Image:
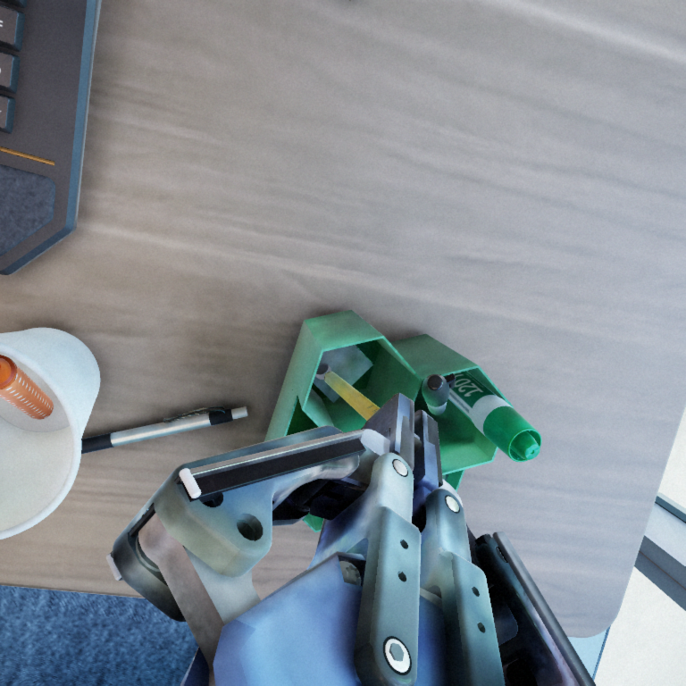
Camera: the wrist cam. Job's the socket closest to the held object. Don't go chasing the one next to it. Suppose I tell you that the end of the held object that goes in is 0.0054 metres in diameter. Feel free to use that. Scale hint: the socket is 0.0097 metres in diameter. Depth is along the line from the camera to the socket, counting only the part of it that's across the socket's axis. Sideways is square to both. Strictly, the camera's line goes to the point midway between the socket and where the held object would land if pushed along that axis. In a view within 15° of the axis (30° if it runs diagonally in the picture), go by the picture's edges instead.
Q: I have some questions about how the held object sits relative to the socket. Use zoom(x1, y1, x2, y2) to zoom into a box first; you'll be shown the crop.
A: zoom(280, 330, 380, 430)
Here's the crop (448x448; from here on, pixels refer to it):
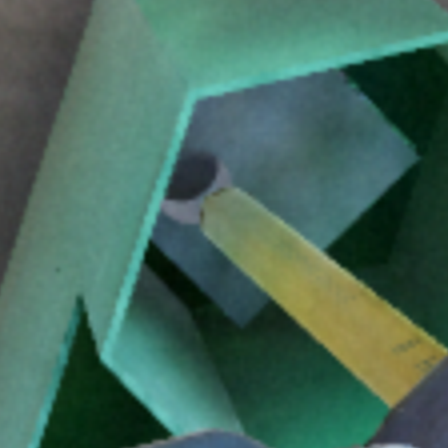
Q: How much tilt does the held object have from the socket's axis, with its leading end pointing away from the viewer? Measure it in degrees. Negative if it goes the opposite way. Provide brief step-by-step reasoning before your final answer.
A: If it were straight, the held object would be seen about 16° from end-on
It's seen about 14° from end-on
Its tail end leans 16 - 14 = 2° toward the viewer, so its leading end points away from the viewer
Answer: 2
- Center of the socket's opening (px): [193, 186]
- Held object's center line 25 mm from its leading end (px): [244, 229]
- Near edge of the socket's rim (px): [175, 154]
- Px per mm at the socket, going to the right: 7.9
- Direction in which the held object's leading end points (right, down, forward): [-0.21, -0.10, 0.97]
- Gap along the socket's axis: 1.2 mm
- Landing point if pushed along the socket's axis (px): [203, 194]
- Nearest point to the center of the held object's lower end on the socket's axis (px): [194, 189]
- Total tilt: 6°
